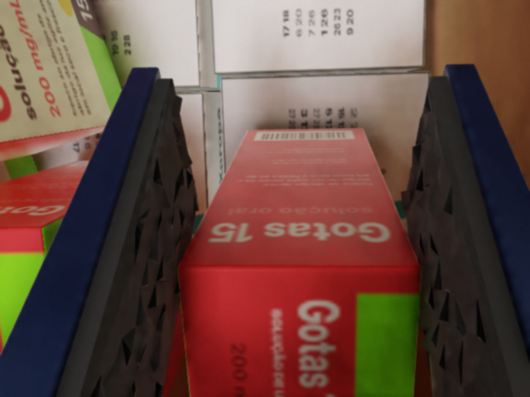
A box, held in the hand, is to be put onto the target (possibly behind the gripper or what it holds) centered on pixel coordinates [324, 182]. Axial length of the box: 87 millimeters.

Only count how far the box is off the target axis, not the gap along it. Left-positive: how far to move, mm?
-5.6 mm
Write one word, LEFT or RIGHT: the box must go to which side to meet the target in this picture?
RIGHT
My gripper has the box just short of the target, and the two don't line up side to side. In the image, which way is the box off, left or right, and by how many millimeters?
Left, 5.6 mm
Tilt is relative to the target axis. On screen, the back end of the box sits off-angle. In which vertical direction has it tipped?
Down
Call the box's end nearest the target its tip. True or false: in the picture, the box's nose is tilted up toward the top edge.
True
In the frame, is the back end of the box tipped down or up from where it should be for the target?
down
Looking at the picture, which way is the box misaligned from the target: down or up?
Down
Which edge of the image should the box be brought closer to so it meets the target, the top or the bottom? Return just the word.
top
